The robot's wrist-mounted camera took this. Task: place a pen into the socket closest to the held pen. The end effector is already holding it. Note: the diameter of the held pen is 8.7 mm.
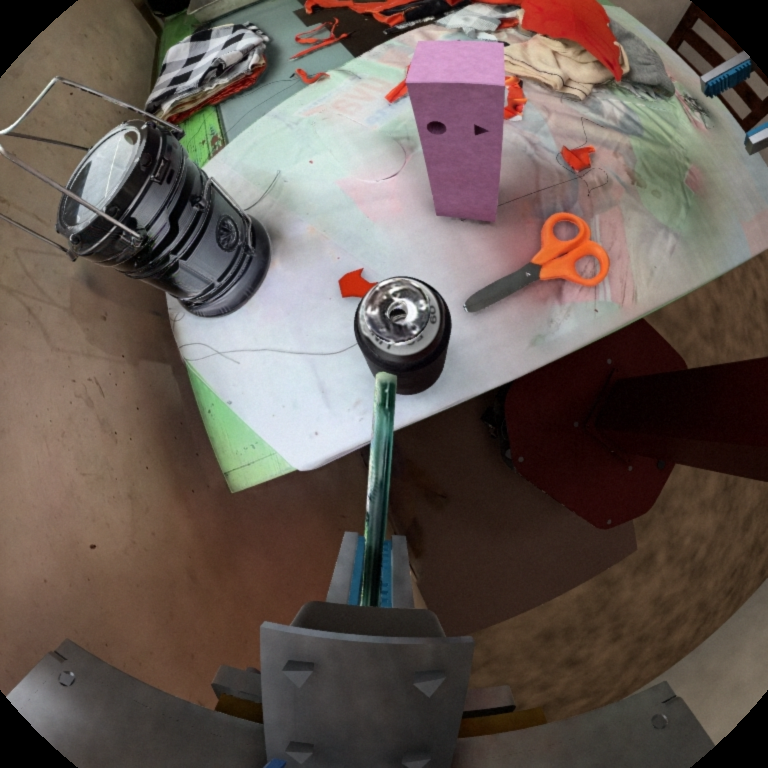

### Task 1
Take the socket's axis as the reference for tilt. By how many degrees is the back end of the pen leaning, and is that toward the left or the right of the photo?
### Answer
7°, toward the right.
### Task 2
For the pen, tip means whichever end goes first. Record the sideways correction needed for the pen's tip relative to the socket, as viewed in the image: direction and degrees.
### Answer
Right, 7°
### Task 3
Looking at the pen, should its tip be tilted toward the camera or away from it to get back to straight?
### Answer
toward
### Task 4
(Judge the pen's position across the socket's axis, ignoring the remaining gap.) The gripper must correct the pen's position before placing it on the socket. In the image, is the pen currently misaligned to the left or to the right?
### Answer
To the left
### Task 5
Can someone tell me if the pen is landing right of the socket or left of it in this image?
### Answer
It's landing left of it.
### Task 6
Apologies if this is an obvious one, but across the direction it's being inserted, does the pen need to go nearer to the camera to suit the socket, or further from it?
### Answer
nearer
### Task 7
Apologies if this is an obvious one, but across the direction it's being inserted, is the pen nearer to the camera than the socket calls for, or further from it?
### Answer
further
